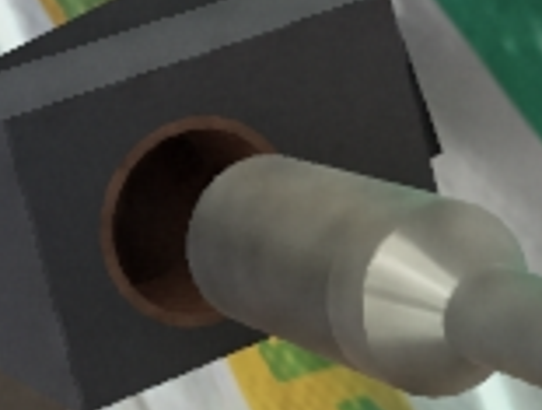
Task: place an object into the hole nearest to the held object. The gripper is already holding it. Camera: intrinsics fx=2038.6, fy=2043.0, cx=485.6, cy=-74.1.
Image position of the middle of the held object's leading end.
x=263, y=238
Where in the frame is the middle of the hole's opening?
x=200, y=221
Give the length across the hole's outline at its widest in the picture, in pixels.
190 px
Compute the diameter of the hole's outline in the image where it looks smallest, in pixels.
169 px
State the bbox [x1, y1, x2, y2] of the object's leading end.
[185, 153, 338, 322]
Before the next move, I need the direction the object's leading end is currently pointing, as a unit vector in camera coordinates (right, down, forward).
[-0.51, -0.02, 0.86]
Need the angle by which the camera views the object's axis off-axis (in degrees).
26°
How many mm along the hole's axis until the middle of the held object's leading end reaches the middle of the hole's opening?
22 mm
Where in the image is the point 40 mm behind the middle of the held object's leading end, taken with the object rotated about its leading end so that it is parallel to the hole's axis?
x=471, y=297
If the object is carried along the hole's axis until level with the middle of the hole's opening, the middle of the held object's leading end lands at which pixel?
x=177, y=213
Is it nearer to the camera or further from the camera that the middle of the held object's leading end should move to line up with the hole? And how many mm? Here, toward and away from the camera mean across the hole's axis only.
Further, 3 mm
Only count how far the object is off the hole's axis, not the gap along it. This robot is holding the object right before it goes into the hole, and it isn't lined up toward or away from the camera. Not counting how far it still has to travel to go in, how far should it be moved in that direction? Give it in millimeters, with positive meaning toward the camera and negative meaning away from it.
-3 mm
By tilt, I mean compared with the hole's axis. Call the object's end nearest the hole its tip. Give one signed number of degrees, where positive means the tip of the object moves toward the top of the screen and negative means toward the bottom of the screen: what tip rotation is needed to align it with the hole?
-2
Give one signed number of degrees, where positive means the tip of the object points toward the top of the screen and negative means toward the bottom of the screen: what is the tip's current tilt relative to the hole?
2
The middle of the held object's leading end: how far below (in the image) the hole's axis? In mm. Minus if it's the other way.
0
